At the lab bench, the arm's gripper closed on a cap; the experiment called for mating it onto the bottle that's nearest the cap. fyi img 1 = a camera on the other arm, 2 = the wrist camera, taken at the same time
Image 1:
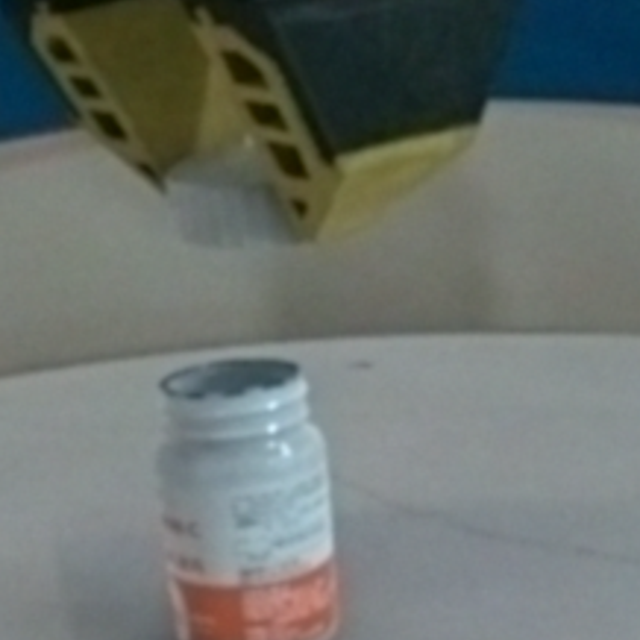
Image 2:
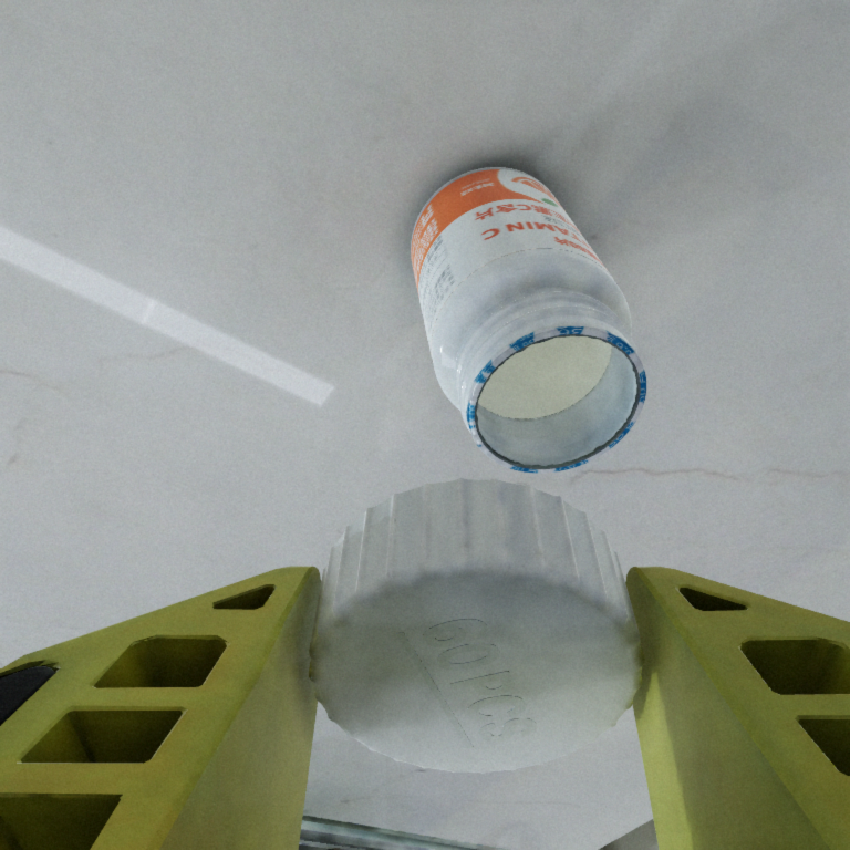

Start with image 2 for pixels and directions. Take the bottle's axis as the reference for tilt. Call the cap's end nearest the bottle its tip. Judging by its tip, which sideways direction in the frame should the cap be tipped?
Left
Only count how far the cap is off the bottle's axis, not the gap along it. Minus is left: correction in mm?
22.6 mm
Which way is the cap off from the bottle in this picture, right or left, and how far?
Left, 22.6 mm
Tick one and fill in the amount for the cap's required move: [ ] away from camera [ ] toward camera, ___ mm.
Away from camera, 8.6 mm
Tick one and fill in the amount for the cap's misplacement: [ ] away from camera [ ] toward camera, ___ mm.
Toward camera, 8.6 mm
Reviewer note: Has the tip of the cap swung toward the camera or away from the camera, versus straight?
The tip has swung 6.7° away from the camera.
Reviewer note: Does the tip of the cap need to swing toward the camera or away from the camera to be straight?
The tip needs to swing 6.7° toward the camera.
